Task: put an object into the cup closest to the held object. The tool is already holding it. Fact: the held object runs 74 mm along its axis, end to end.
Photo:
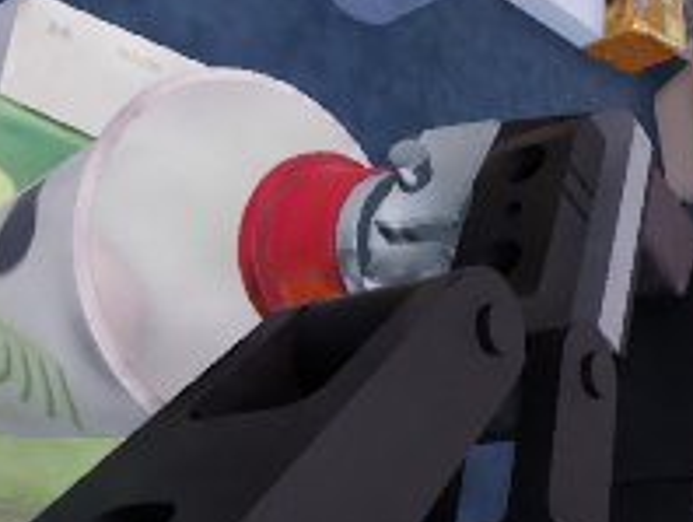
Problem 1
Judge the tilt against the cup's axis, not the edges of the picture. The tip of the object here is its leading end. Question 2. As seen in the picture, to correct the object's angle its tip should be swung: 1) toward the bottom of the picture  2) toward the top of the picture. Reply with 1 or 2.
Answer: 1
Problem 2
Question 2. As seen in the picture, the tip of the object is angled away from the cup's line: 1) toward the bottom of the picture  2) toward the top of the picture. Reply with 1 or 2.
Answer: 2
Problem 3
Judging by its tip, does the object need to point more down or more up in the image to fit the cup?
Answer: down
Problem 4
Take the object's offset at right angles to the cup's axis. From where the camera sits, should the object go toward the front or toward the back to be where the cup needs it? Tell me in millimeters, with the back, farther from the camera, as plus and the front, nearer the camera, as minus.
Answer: -5.1 mm
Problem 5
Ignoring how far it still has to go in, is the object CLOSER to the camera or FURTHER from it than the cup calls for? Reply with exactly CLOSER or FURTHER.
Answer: FURTHER
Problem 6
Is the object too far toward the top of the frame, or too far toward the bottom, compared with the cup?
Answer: Too far toward the bottom
